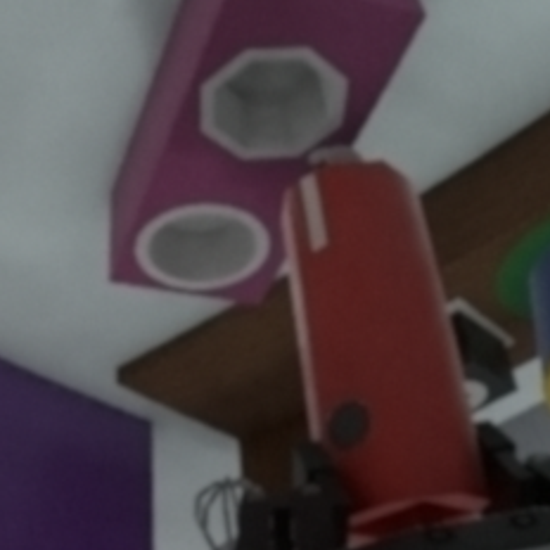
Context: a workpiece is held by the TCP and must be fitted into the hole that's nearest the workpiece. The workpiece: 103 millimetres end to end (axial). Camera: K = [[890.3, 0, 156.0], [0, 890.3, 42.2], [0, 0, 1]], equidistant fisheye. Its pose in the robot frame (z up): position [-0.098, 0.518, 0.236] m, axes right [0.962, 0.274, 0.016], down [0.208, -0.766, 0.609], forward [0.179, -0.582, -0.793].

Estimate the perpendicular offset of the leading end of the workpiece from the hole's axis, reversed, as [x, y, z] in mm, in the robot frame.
[-15.1, -3.6, 0.0]

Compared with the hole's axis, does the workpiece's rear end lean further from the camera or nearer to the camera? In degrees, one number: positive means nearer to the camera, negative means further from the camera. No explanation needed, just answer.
-6

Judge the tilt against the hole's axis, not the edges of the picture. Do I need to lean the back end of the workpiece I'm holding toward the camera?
Yes.

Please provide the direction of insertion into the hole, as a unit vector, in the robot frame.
[0.00, 0.00, -1.00]

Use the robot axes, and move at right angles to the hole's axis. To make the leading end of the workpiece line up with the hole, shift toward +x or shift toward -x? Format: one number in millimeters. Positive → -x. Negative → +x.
15

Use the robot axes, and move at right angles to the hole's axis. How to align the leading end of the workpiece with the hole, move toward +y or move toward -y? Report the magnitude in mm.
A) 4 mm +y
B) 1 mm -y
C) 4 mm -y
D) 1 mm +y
C

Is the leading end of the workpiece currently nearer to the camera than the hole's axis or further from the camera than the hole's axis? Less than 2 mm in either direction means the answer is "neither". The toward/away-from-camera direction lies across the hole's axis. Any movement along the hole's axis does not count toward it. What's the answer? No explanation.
further
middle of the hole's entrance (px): (273, 106)
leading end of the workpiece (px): (337, 157)
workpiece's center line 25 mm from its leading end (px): (353, 231)
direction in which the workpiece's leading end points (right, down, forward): [-0.03, -0.68, 0.73]
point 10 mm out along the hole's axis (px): (277, 129)
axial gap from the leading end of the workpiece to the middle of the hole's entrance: 21 mm
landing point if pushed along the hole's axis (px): (325, 106)
